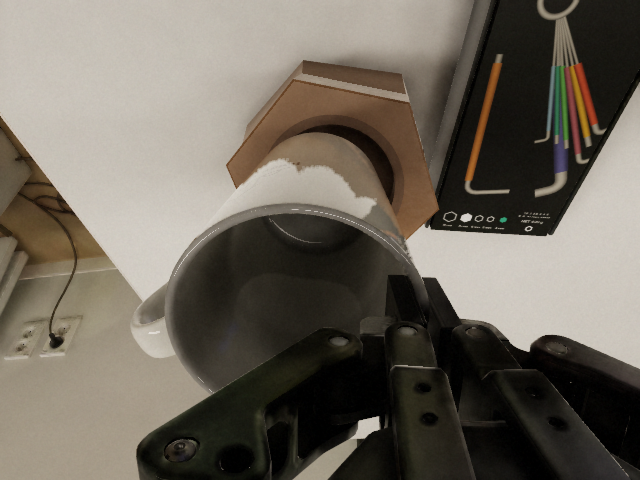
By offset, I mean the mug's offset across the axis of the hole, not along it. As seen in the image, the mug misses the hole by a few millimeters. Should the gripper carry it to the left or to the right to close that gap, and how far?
To the right, 6.9 mm

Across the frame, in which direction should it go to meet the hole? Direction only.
right

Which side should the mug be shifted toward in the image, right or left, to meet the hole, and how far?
Right, 6.9 mm

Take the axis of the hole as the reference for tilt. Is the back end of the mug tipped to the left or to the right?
right

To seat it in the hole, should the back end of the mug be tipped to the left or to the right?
left
